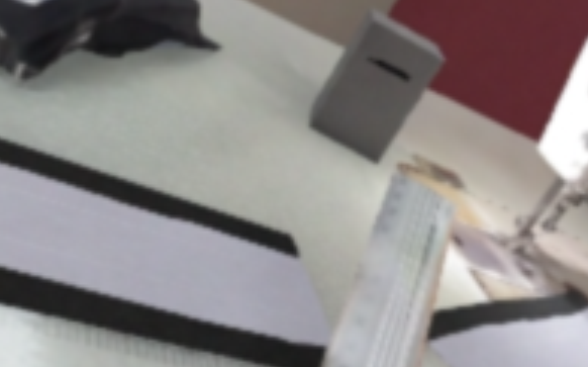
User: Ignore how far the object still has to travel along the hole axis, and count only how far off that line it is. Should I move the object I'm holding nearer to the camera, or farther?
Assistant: I should move it farther.
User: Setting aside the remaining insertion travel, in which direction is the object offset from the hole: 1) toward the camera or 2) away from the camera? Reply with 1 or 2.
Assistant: 1
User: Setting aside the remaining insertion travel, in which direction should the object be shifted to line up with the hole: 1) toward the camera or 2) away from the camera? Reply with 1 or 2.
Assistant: 2
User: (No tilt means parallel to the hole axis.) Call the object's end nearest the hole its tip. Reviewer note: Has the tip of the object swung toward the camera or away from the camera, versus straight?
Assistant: The tip has swung 8° toward the camera.
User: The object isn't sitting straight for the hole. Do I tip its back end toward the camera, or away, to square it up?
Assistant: Toward
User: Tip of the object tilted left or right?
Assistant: Right
